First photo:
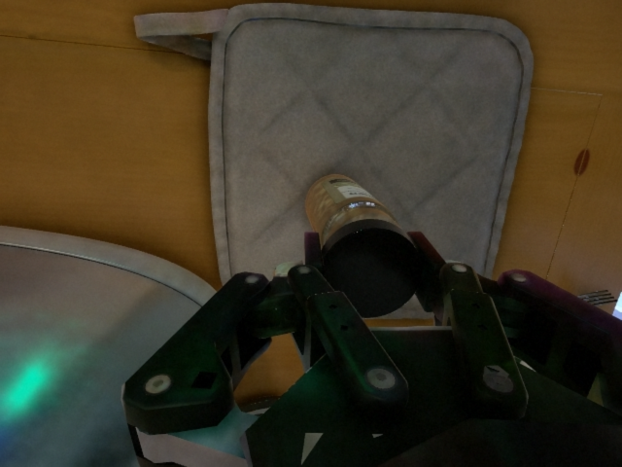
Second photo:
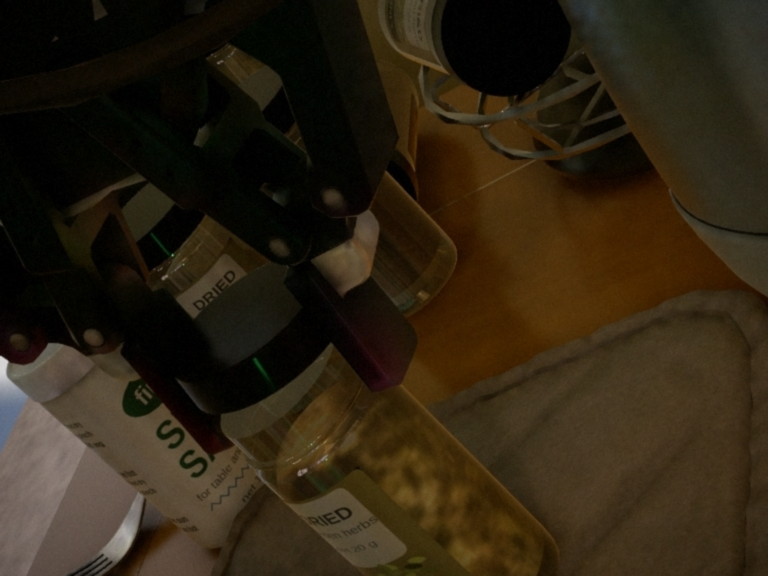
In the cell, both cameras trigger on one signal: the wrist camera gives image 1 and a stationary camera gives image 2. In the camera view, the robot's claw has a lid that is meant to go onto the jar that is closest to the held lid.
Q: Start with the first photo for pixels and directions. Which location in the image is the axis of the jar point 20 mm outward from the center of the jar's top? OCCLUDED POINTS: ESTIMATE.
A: (382, 269)
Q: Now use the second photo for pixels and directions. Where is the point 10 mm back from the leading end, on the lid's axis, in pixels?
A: (246, 318)
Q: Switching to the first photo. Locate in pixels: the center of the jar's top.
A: (368, 250)
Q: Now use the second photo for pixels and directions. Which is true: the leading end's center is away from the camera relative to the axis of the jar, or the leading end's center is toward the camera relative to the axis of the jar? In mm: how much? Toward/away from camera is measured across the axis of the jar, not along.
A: Away, 2 mm
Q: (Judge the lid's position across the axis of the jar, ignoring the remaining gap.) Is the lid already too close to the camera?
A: No
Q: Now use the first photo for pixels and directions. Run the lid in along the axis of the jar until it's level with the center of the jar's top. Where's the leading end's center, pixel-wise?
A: (363, 259)
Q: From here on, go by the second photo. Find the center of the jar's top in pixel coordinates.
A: (276, 378)
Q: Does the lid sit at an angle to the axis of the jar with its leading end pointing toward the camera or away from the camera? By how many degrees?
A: Away, 1 degree
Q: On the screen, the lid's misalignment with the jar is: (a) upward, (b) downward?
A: (a) upward
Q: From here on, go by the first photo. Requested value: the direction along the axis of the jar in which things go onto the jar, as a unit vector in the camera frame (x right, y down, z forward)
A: [-0.13, -0.34, 0.93]
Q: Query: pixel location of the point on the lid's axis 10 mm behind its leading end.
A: (370, 275)
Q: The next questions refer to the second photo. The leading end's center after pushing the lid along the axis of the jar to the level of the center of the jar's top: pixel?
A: (286, 363)
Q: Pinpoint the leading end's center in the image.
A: (270, 349)
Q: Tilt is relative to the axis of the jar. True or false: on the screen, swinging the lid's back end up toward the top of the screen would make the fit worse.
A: True
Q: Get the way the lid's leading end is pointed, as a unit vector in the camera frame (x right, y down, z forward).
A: [0.54, 0.73, 0.42]
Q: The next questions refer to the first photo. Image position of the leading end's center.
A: (366, 264)
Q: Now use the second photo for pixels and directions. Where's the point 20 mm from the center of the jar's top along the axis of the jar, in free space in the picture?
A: (218, 323)
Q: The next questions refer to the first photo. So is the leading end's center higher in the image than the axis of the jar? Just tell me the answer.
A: No
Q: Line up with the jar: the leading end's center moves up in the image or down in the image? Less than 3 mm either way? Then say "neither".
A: Up
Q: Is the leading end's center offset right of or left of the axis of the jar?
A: Left
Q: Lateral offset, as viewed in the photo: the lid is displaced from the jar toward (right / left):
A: Left
